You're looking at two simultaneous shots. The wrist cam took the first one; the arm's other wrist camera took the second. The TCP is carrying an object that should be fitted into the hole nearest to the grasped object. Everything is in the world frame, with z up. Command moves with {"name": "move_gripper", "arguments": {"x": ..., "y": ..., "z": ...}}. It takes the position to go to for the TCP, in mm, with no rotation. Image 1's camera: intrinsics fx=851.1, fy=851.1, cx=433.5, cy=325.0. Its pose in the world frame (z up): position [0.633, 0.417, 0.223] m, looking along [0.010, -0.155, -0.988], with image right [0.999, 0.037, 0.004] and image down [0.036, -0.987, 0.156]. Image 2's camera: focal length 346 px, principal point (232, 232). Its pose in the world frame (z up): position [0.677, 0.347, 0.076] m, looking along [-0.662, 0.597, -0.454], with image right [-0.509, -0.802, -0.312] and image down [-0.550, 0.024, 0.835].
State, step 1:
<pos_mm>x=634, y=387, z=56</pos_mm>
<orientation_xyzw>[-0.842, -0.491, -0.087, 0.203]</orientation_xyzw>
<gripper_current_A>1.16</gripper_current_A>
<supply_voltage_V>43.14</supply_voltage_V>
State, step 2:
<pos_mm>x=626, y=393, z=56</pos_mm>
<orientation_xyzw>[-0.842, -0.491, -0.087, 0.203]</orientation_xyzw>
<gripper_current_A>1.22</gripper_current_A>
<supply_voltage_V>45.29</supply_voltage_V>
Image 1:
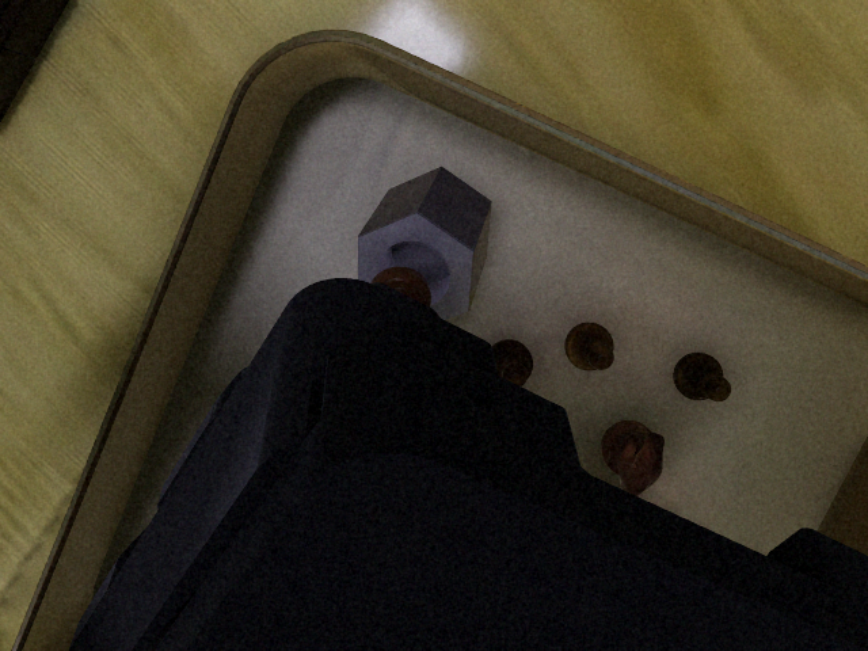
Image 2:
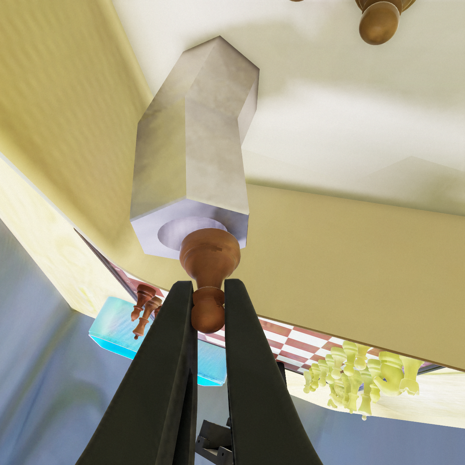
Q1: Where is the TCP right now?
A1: x=626, y=393, z=56
